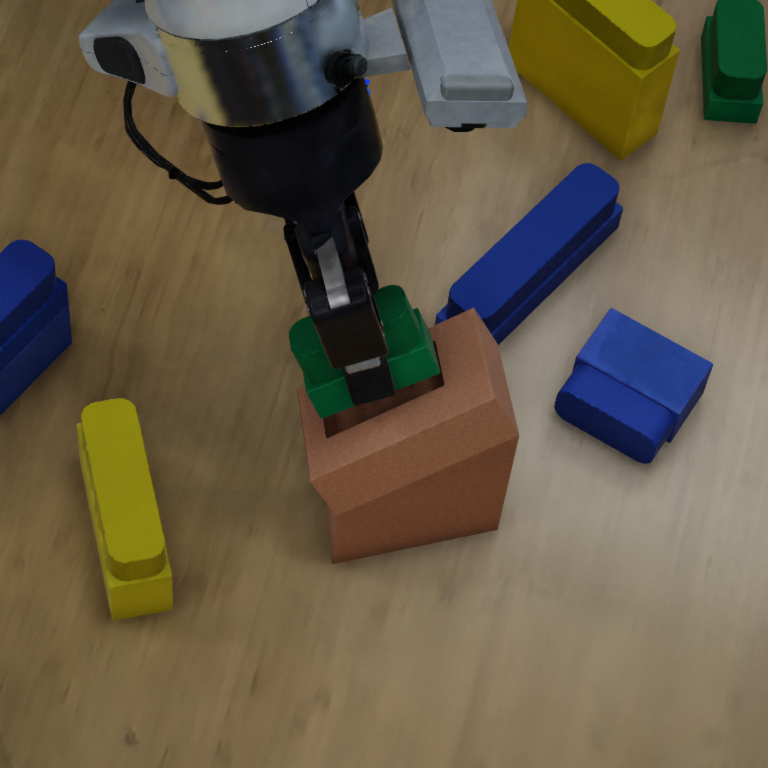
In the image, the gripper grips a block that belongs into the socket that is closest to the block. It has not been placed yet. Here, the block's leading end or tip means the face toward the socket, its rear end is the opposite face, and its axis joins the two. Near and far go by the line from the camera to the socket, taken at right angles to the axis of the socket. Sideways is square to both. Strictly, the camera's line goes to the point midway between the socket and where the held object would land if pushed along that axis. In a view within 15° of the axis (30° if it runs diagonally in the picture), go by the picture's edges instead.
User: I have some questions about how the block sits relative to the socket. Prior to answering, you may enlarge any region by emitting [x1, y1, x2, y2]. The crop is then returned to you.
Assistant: [260, 260, 500, 500]
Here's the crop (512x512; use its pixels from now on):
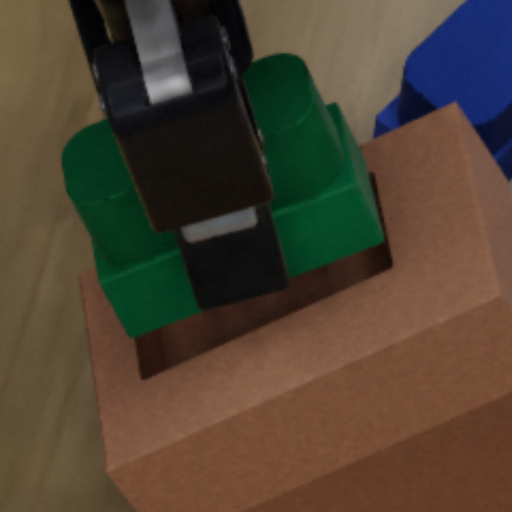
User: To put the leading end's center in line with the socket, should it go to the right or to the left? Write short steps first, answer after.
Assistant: Leading end at (247, 248), socket at (257, 275)
Gap along the axis ≈ 8.7 mm
Pushed straight in, it lands at (264, 271)
Its miss has a component of 7.6 px to the right
Scale that way ≈ 4.34 px/mm
Offset = 7.6 / 4.34 = 1.8 mm
Answer: left
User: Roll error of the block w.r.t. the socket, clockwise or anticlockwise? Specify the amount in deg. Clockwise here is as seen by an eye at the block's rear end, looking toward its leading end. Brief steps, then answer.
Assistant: Across its leading end, its midline runs from (121, 296) to (374, 199)
Matched to the socket, that would run from (120, 293) to (375, 202)
So it's rolled about 2° anticlockwise
Answer: anticlockwise, 2°
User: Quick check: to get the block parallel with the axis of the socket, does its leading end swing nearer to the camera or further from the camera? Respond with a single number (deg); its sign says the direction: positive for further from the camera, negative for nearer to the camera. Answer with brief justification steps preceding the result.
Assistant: If it were straight, the block would be seen about 50° from end-on
It's seen about 51° from end-on
Its rear end leans 51 - 50 = 1° further from the camera, so its leading end points nearer to the camera
Answer: +1
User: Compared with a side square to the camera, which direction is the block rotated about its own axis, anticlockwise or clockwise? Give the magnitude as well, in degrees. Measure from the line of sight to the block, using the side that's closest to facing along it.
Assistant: clockwise, 10°
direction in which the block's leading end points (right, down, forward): [0.35, 0.69, 0.63]
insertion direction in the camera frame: [0.44, 0.62, 0.65]
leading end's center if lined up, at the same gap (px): (240, 252)
